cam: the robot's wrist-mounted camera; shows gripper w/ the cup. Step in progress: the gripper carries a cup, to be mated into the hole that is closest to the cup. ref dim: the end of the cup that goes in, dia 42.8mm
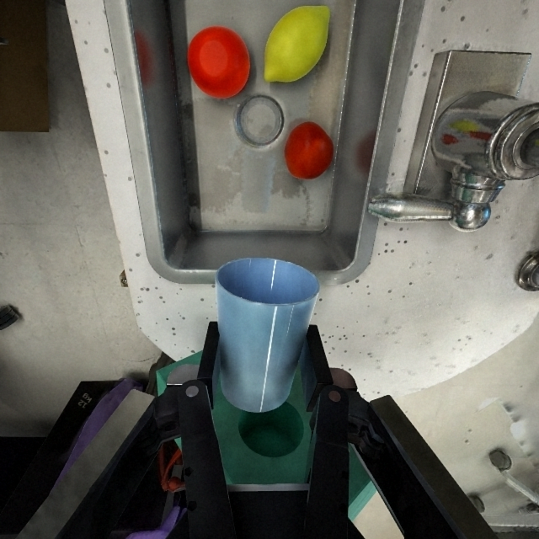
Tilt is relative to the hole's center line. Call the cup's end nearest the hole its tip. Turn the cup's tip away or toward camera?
away

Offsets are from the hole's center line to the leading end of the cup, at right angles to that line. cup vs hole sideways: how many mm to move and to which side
12.8 mm, right

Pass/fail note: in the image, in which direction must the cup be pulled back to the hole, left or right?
Right

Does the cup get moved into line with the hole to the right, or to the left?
right

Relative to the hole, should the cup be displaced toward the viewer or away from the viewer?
Away from the viewer
